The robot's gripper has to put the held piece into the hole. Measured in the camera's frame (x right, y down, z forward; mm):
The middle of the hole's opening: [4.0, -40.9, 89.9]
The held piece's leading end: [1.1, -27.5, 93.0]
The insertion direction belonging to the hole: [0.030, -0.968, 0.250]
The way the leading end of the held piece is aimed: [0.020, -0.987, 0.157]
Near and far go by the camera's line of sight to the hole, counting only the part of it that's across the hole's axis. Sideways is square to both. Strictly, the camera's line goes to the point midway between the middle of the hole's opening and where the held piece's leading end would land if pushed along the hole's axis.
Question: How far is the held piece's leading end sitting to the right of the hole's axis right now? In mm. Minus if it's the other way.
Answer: -3
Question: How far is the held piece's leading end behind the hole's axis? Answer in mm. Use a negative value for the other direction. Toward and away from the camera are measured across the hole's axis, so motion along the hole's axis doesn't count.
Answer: +6
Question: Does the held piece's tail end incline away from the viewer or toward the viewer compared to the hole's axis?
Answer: away
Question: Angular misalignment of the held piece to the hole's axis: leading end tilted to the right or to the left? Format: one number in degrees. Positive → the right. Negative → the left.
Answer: -1
